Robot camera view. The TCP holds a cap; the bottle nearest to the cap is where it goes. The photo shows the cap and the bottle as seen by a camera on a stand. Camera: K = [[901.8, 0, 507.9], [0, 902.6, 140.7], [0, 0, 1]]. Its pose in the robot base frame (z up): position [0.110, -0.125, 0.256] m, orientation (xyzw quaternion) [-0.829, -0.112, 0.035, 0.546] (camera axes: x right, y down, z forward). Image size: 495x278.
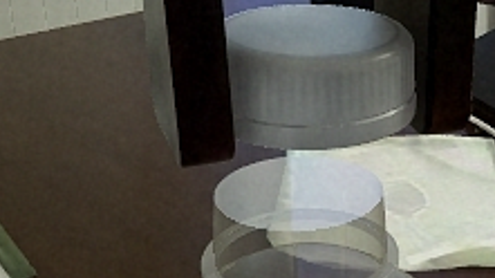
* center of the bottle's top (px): (300, 190)
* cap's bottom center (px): (313, 109)
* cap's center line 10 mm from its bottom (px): (311, 41)
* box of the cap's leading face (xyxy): [206, 74, 415, 151]
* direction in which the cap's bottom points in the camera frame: [-0.07, 0.91, 0.40]
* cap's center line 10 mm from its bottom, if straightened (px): (311, 41)
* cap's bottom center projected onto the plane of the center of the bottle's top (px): (315, 195)
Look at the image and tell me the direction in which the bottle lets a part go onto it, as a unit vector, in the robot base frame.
[0.00, 0.00, -1.00]
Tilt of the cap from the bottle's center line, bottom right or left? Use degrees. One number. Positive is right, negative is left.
0
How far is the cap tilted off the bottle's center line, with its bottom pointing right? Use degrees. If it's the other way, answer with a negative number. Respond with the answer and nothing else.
0
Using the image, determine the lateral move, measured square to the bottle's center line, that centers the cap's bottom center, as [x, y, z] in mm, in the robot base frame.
[-2.7, 0.6, 0.0]
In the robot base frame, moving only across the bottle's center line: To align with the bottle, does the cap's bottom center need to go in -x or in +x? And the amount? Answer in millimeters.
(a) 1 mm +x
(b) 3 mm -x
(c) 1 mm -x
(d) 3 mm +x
b
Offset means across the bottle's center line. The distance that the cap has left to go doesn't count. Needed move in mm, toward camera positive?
-2 mm
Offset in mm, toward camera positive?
2 mm
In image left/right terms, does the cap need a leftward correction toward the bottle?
Yes
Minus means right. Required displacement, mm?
2 mm
